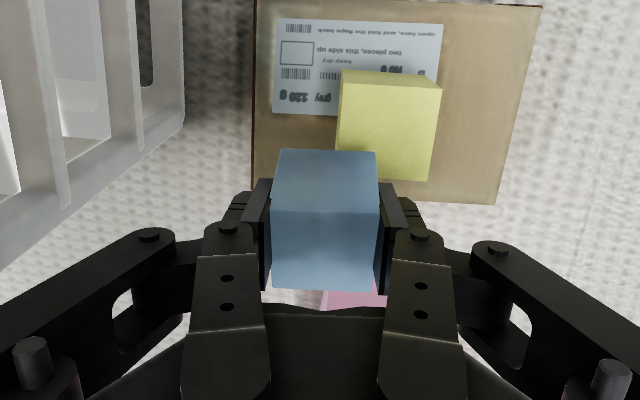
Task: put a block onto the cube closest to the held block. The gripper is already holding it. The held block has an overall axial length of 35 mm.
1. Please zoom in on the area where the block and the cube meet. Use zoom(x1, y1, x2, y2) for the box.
zoom(170, 0, 560, 390)
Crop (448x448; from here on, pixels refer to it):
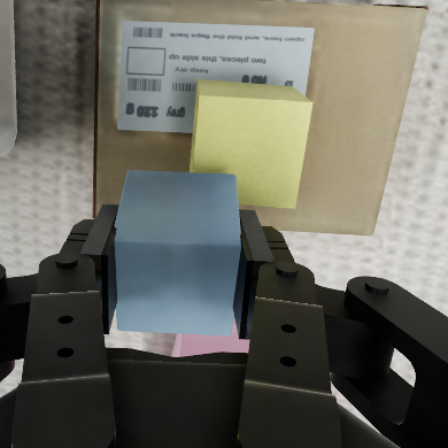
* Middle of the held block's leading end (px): (180, 216)
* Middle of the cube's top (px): (249, 153)
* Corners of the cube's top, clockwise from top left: (198, 93), (314, 102), (295, 209), (189, 201)
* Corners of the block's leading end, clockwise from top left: (127, 169), (236, 173), (227, 258), (130, 254)
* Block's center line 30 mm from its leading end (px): (175, 278)
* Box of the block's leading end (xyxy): [127, 169, 236, 258]
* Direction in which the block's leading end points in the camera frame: [0.05, -0.60, 0.80]
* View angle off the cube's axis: 16.3 degrees
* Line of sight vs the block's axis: 35.5 degrees
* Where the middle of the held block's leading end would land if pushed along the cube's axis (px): (180, 210)
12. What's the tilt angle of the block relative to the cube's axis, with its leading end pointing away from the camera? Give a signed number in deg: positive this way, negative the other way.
-13.2
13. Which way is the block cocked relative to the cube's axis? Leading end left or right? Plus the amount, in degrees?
Right, 2.1 degrees
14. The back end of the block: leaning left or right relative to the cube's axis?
Left
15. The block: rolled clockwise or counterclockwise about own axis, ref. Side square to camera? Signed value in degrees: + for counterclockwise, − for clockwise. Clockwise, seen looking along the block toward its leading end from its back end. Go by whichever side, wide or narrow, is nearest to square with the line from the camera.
+2.1
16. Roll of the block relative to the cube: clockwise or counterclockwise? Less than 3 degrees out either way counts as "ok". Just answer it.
ok
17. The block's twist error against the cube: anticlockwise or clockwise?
The twist error is anticlockwise.
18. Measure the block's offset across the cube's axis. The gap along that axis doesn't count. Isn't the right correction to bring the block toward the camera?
Yes
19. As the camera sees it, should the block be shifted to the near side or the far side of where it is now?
the near side
